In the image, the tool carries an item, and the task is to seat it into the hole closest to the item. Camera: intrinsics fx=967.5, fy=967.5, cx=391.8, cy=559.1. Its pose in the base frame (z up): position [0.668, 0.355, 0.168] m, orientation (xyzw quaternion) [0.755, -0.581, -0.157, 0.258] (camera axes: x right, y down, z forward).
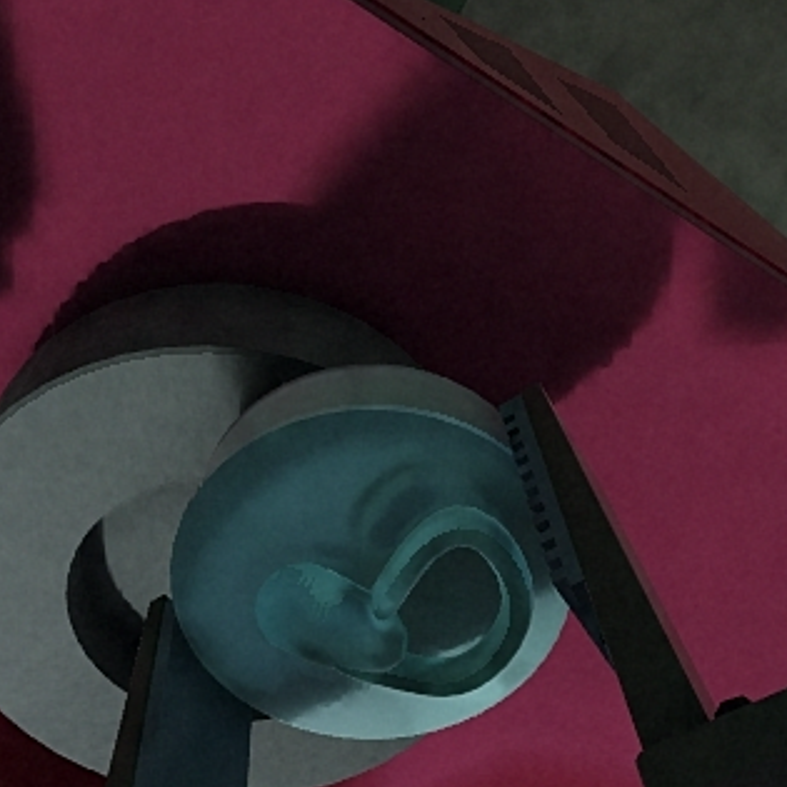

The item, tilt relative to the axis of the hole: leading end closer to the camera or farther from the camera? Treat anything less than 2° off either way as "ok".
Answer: ok
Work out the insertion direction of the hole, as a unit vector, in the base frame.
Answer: [0.00, 0.00, -1.00]
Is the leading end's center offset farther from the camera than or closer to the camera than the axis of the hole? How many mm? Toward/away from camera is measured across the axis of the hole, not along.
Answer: 33.1 mm closer
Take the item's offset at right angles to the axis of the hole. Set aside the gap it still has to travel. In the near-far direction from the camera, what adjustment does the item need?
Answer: Move it farther from the camera.
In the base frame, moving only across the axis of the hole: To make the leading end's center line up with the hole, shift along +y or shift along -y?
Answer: +y
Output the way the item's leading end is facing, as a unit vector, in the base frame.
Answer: [-0.01, -0.05, -1.00]
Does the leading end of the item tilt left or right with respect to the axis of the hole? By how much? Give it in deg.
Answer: 3° right
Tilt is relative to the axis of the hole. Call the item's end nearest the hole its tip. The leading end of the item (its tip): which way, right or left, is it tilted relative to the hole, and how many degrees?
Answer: Right, 3°
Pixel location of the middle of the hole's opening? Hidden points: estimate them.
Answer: [225, 611]
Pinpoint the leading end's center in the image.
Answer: [372, 523]
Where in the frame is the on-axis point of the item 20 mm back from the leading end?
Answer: [372, 586]
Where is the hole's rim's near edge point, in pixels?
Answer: [223, 477]
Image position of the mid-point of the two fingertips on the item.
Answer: [368, 547]
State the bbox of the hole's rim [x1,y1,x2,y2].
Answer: [65, 477, 379, 722]
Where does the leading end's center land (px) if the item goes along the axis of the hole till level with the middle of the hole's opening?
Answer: [369, 483]
